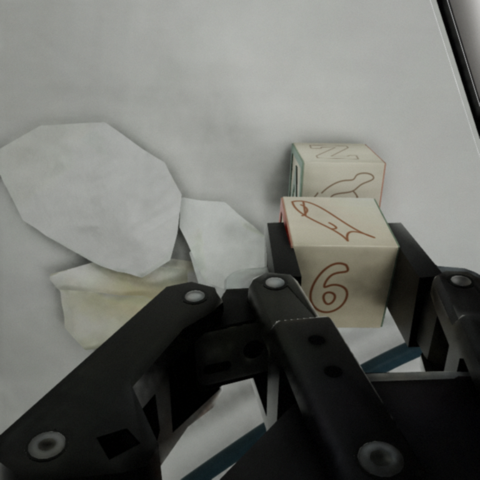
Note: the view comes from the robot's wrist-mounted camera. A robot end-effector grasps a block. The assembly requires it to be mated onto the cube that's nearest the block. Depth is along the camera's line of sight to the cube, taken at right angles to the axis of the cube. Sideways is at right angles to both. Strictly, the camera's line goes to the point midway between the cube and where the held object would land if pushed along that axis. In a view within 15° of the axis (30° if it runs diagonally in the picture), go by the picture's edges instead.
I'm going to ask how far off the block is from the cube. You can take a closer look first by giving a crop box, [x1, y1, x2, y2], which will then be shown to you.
[210, 90, 480, 360]
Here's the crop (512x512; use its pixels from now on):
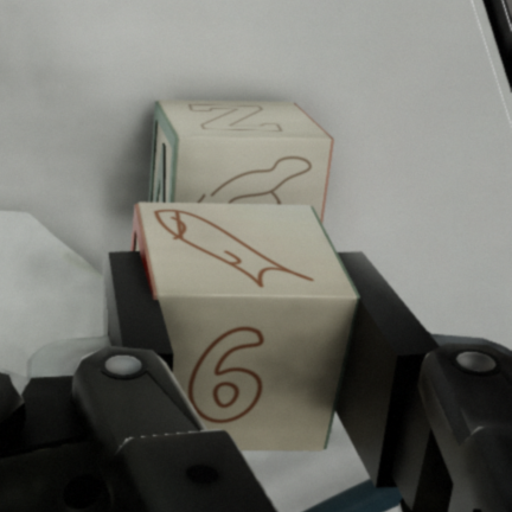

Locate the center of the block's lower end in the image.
[213, 276]

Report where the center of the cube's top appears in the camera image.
[247, 211]

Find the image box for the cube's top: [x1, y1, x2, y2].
[164, 135, 335, 281]

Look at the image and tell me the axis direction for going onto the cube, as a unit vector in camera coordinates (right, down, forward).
[-0.05, -0.40, 0.91]

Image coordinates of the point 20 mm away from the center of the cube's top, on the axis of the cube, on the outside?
[272, 249]

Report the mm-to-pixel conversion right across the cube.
5.2

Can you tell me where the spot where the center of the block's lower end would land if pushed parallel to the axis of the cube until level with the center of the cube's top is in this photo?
[193, 233]

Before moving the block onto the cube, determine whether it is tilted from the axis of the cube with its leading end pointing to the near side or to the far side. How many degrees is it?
7 degrees to the near side

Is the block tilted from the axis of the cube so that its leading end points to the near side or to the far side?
near side

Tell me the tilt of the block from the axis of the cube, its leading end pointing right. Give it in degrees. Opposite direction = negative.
5

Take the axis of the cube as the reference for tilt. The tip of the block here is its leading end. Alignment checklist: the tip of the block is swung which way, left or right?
right

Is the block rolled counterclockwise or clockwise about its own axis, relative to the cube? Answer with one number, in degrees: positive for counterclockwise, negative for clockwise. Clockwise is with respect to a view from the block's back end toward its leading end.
0
